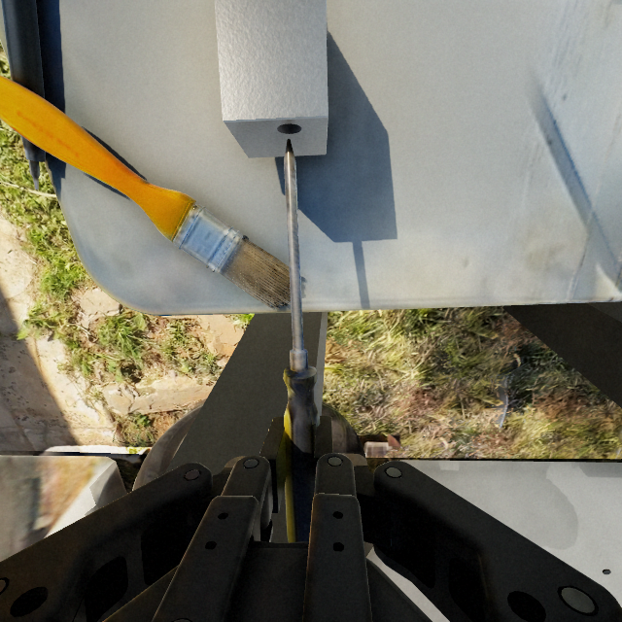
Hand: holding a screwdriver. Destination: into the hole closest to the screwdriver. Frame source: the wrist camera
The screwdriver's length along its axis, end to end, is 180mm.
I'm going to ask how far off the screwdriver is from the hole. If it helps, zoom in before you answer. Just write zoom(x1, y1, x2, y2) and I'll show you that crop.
zoom(220, 90, 340, 210)
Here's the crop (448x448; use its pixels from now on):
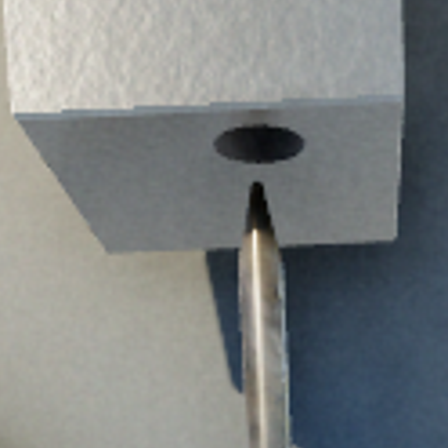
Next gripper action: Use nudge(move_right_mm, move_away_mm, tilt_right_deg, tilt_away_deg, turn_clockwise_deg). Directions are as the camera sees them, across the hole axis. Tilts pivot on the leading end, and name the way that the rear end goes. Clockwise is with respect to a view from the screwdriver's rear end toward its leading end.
nudge(0.4, -5.6, 0, -1, 0)
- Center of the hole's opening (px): (259,145)
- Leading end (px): (257,183)
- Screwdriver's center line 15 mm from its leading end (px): (262,336)
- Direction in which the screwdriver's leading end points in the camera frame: [-0.03, -0.99, -0.17]
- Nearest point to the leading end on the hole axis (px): (260,162)
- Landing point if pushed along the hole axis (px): (256,167)
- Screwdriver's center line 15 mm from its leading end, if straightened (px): (263,335)
